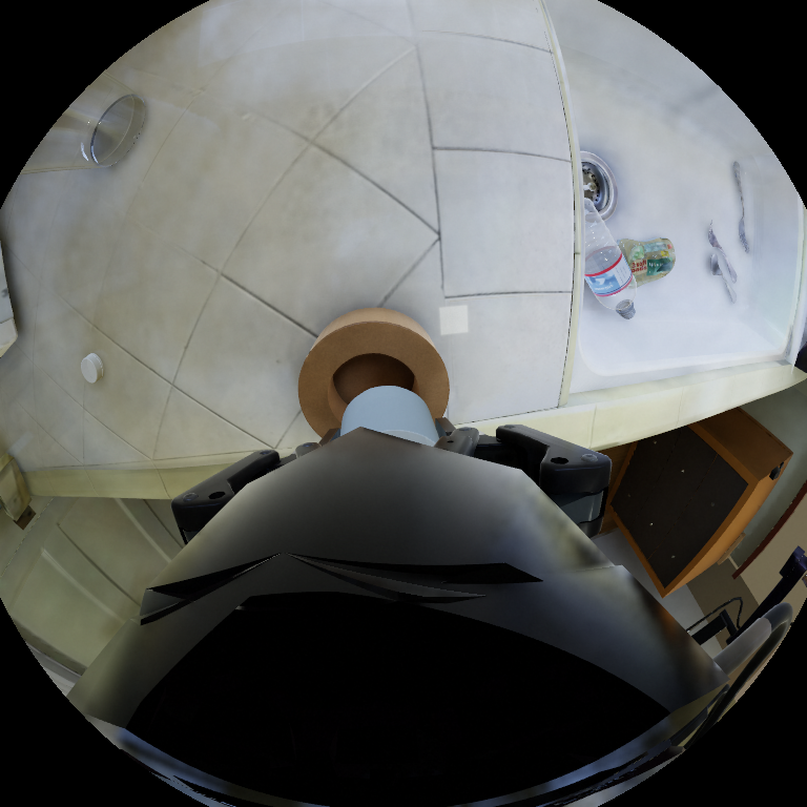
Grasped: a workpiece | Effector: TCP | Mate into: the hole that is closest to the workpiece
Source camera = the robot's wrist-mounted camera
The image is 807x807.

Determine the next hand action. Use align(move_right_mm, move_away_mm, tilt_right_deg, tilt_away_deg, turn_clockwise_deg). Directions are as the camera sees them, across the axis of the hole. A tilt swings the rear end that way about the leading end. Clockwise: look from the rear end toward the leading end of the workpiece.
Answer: align(-7.7, -16.0, -1, 1, 0)
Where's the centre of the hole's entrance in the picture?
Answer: (373, 396)
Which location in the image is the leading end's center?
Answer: (386, 426)
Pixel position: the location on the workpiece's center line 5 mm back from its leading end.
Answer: (387, 430)
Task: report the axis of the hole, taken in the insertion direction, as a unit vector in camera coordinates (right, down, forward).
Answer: [-0.08, -0.49, 0.87]
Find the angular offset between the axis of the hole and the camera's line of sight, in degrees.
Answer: 28 degrees
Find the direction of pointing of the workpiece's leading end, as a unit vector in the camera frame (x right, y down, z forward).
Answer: [-0.11, -0.47, 0.87]
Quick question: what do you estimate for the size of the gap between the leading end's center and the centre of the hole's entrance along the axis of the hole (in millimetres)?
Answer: 9.9 mm
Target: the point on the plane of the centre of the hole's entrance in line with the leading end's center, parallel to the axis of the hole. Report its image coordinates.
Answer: (386, 417)
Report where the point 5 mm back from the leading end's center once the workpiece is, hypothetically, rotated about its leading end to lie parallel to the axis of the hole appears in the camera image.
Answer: (387, 430)
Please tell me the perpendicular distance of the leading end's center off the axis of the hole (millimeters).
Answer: 17.7 mm
